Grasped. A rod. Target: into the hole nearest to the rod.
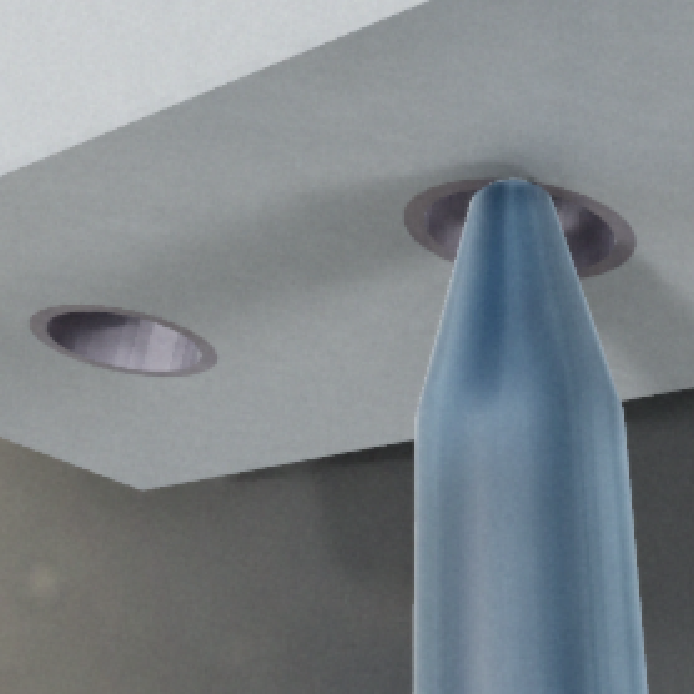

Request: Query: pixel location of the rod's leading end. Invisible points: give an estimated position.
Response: [510, 193]
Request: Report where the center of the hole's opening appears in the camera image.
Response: [519, 232]
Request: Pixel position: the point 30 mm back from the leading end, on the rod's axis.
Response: [525, 573]
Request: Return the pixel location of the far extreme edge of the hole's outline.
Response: [513, 270]
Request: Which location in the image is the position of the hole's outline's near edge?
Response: [524, 190]
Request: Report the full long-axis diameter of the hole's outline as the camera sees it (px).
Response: 192 px
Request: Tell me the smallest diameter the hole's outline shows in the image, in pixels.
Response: 81 px
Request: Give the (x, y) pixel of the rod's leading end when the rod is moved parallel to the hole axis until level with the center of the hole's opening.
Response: [513, 171]
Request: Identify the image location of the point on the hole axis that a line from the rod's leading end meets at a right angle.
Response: [516, 253]
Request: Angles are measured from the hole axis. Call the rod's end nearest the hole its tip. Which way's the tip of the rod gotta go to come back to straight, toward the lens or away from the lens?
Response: Toward
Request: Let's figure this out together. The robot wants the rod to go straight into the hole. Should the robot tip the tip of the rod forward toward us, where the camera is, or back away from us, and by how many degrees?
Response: Forward toward us, 9 degrees.
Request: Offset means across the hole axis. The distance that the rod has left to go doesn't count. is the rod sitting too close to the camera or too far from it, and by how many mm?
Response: too close to the camera, 11.3 mm
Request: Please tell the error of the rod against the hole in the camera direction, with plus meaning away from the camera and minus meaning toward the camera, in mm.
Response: -11.3 mm
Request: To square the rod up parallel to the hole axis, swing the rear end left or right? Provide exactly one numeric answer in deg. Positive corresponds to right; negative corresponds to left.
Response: -8
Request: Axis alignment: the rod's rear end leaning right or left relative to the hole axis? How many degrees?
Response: right, 8°
